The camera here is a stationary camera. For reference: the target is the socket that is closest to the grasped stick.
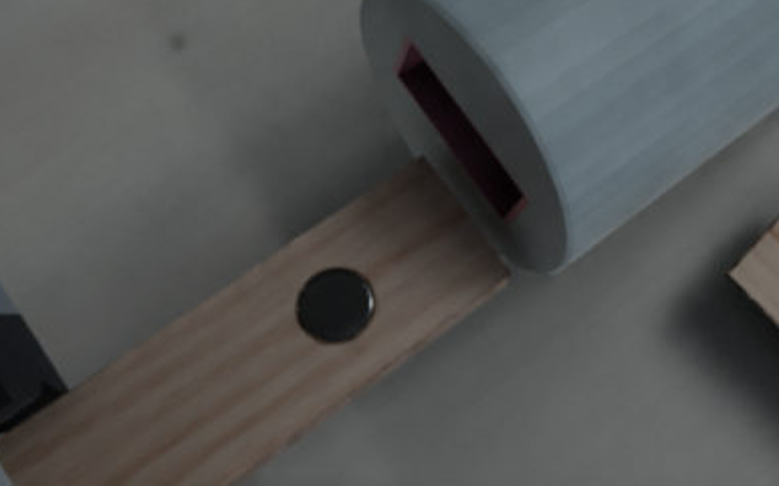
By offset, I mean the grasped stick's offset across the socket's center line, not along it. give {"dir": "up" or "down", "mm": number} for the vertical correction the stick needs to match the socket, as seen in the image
{"dir": "up", "mm": 8.9}

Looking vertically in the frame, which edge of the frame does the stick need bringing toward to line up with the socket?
The top edge

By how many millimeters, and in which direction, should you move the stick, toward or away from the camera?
9.0 mm toward the camera

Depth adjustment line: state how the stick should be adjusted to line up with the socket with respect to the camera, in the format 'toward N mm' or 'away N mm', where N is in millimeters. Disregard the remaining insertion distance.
toward 9.0 mm

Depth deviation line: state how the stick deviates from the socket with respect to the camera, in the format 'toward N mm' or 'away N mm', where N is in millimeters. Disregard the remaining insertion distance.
away 9.0 mm

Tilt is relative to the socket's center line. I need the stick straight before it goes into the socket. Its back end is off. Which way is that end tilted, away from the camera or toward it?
Away from the camera.
